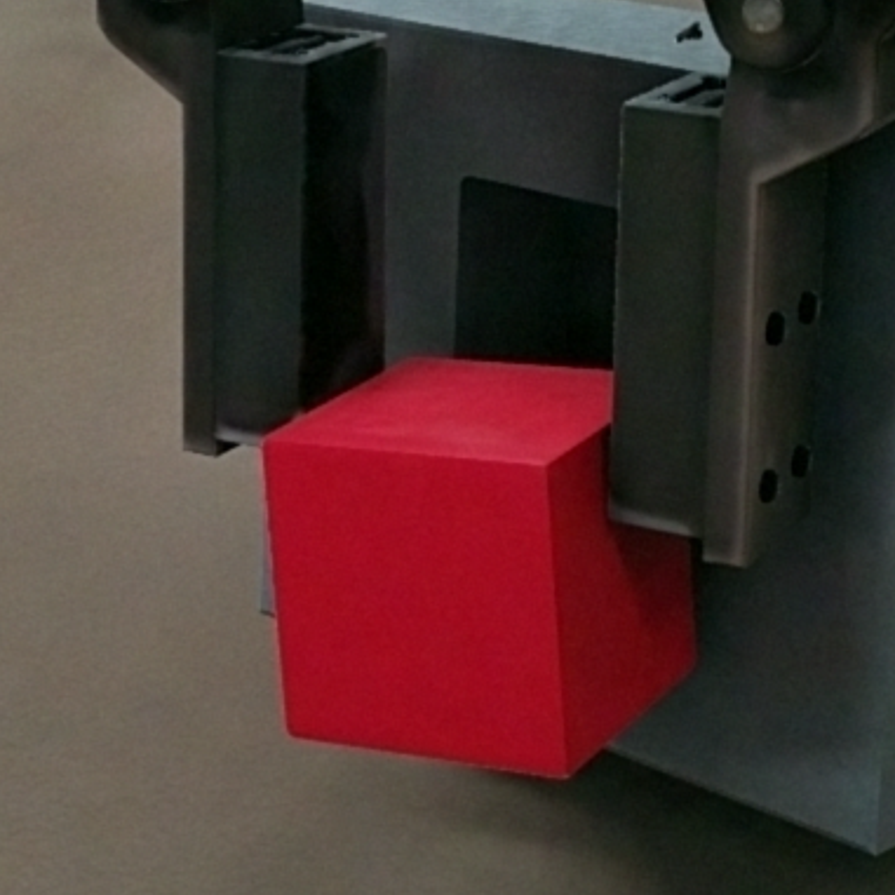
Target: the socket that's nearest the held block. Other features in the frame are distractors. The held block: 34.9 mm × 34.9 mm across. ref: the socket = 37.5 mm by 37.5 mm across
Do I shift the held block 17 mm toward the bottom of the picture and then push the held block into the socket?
No. That move goes the wrong way. Tilt the held block's tail end 8.9° toward the top of the picture and 13.7° away from the viewer, pivoting on its leading end. Twist it 5.1° clockwise, as seen from its tail end. Shift the held block 17 mm toward the top of the picture. Then slide it straight in.

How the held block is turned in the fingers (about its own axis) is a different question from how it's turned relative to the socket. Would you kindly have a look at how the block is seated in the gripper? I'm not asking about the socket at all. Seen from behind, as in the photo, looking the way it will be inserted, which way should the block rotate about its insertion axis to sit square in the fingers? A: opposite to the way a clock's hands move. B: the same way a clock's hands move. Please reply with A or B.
B

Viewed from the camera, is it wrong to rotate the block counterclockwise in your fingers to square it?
Yes
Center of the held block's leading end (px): (552, 508)
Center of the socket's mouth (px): (570, 354)
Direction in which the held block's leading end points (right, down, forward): [0.52, -0.21, 0.83]
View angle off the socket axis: 42.8°
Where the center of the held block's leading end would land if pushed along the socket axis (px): (608, 491)
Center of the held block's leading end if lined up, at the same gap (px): (513, 368)
